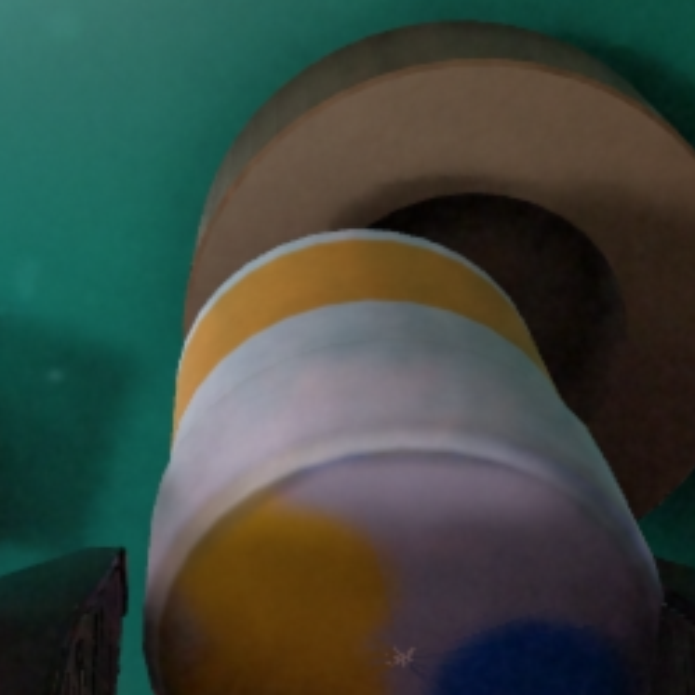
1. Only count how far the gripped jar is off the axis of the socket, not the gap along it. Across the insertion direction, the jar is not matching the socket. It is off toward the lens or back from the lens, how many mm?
Toward the lens, 7 mm.
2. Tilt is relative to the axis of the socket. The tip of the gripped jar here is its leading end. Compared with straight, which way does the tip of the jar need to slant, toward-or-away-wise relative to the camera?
Away from the camera
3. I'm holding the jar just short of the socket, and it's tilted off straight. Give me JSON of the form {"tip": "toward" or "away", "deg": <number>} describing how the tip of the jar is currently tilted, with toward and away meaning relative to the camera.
{"tip": "toward", "deg": 2.1}
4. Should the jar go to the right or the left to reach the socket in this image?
The right
